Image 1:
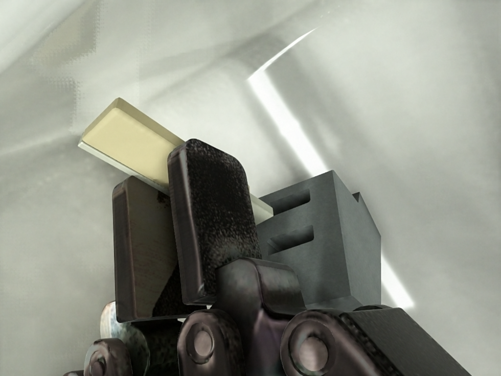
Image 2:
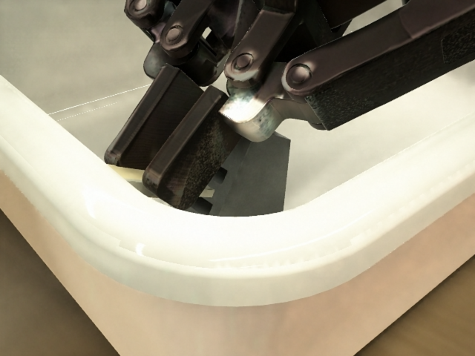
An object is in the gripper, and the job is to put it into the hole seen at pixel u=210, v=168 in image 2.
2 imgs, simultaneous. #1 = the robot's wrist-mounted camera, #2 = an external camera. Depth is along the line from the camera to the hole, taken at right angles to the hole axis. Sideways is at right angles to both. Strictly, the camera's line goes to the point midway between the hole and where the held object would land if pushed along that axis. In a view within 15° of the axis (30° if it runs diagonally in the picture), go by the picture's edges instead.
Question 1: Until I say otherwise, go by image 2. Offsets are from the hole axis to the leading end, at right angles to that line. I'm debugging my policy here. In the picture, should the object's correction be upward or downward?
Upward
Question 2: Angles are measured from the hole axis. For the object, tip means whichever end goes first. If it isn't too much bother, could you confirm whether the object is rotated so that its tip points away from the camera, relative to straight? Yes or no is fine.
Yes
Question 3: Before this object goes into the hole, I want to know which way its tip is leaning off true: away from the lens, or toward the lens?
Away from the lens
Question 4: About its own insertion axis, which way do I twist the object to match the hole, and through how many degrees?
Clockwise, through 3 degrees.
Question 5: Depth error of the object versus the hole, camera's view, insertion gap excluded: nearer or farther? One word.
nearer
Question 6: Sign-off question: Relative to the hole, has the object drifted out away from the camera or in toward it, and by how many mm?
In toward the camera, 4.2 mm
